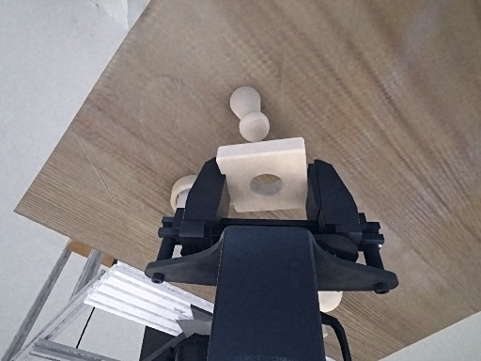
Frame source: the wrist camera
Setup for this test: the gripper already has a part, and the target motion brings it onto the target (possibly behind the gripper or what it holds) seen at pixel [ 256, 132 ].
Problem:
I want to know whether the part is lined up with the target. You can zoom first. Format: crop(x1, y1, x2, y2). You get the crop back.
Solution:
crop(190, 100, 360, 270)
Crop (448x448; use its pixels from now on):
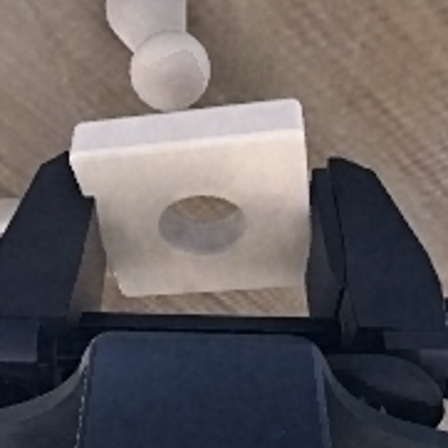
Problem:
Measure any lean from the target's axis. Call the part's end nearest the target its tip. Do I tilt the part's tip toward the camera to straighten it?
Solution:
No.
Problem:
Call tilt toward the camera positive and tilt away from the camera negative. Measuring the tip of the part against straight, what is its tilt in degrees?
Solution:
+11°
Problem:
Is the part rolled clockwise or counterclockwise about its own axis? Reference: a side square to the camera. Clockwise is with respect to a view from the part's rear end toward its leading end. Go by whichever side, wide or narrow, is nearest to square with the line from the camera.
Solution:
counterclockwise
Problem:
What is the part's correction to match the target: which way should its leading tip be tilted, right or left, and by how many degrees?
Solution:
Left, 14 degrees
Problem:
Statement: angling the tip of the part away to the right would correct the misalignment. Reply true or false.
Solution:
false
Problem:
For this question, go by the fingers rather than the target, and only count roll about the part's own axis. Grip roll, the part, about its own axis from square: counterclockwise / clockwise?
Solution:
counterclockwise
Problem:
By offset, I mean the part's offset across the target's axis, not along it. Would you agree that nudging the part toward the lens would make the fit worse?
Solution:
No
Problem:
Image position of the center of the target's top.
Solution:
(175, 86)
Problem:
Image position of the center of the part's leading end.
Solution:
(201, 190)
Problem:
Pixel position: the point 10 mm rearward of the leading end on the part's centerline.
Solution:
(201, 226)
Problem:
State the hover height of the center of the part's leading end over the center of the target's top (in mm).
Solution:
32.2
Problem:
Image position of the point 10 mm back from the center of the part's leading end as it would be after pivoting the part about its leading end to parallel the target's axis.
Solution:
(210, 216)
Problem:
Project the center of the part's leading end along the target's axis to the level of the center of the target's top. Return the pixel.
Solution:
(178, 122)
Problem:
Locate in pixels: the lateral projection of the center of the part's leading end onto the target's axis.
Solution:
(199, 150)
